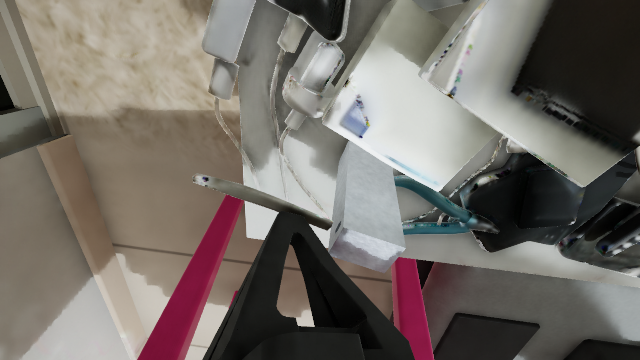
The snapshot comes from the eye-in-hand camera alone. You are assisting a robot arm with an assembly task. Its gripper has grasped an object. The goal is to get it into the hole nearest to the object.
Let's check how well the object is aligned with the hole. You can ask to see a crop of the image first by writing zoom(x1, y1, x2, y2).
zoom(250, 160, 350, 260)
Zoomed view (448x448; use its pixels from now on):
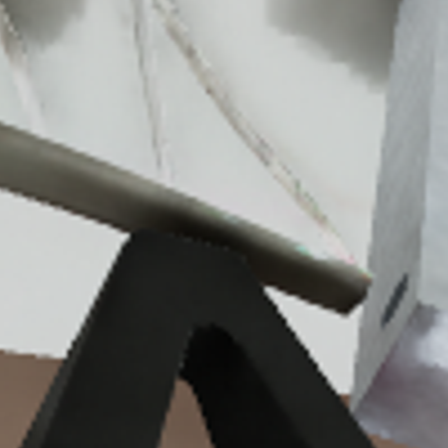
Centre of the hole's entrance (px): (394, 301)
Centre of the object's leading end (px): (366, 297)
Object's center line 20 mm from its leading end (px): (214, 242)
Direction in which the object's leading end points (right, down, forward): [0.92, 0.36, 0.17]
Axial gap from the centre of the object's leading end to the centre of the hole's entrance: 3 mm
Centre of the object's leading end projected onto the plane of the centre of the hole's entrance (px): (390, 305)
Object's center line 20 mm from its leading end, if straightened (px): (212, 246)
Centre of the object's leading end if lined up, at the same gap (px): (370, 293)

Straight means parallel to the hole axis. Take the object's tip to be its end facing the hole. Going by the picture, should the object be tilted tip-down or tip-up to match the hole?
tip-up

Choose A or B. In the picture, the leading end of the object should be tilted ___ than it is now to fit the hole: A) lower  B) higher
B

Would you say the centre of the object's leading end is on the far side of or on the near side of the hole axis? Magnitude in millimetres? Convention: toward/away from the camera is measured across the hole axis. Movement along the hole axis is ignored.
Unclear from this view: probably between 1 mm to the near side and 11 mm to the far side. A closer look or another angle would help.
